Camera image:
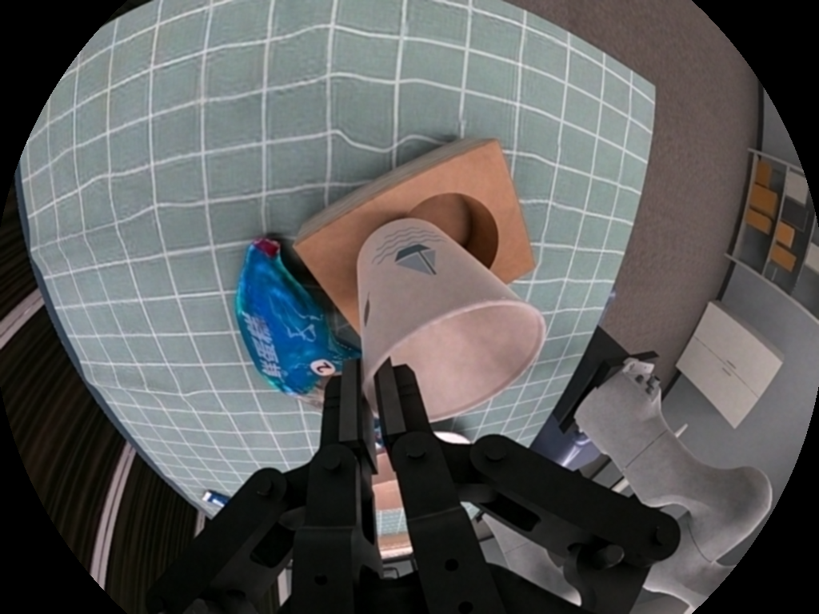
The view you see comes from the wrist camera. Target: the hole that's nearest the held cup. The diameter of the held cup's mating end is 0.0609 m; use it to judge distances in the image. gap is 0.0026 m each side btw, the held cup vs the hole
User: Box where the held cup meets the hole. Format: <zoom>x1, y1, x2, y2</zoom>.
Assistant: <zoom>240, 150, 550, 460</zoom>
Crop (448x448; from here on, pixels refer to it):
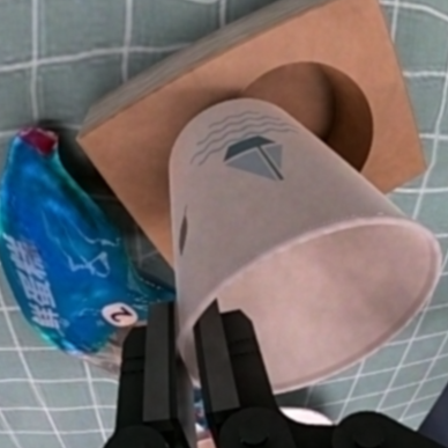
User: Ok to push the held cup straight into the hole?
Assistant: No. Swing the held cup's rear end 4° left and 12° toward the top of the picture, pivoting on its leading end. Move the held cup 28.9 mm right and 2.1 mm toward the top of the picture. Then slide it straight in.
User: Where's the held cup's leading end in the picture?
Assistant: x=235, y=158
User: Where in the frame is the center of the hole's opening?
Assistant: x=302, y=141
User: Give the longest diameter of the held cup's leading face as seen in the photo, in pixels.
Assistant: 134
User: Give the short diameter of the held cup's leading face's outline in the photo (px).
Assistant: 107
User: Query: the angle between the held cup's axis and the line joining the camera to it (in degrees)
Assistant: 37
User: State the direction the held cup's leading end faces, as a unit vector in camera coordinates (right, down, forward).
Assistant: [-0.29, -0.66, 0.69]
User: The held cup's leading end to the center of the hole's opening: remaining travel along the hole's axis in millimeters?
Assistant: 6.5 mm
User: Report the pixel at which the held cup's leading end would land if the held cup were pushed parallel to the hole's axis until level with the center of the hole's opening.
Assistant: x=232, y=152
